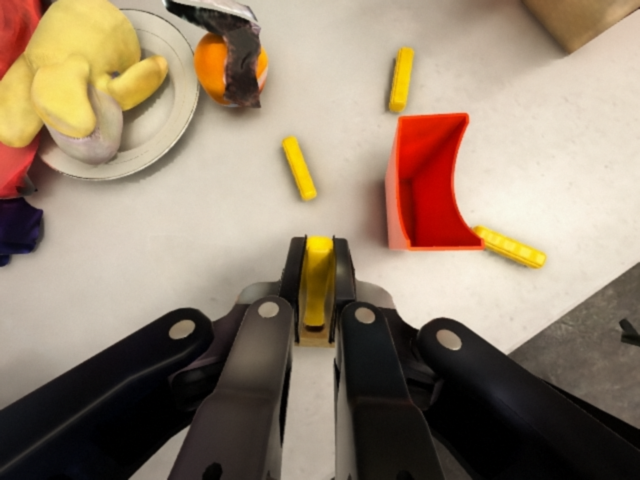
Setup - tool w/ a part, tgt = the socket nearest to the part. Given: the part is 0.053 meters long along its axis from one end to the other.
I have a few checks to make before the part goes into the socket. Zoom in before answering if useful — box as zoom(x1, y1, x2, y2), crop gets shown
zoom(230, 240, 380, 390)
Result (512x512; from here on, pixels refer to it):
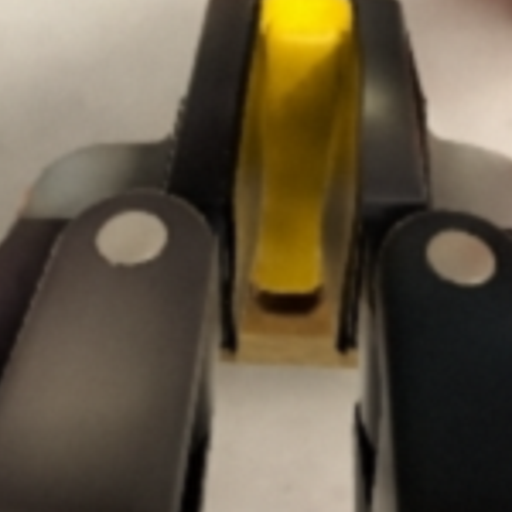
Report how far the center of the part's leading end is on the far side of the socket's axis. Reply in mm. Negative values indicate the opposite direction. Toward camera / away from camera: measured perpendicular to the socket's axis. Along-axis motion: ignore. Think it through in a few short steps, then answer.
Leading end at (288, 269), socket at (288, 283)
Gap along the axis ≈ 29.8 mm
Pushed straight in, it lands at (284, 335)
Its miss has a component of 52.1 px closer to the camera
Scale that way ≈ 5.24 px/mm
Offset = 52.1 / 5.24 = 9.9 mm
So: -9.9
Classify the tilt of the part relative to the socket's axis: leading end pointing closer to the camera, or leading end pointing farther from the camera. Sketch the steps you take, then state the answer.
Leading end at (288, 269)
50 mm back along its center line: (303, 24)
If it were straight, that would be at (299, 84)
The difference has a component of 64.1 px farther from the camera
At about 6.75 px/mm, that's 64.1 / 6.75 = 9.5 mm
Its tail end leans asin(9.5 / 50) = 11° that way, so its leading end points closer to the camera
So: closer
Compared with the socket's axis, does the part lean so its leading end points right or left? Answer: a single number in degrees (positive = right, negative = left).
0
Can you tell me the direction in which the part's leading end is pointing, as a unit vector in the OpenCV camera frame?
[-0.05, 0.80, 0.60]
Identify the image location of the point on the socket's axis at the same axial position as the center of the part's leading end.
(293, 212)
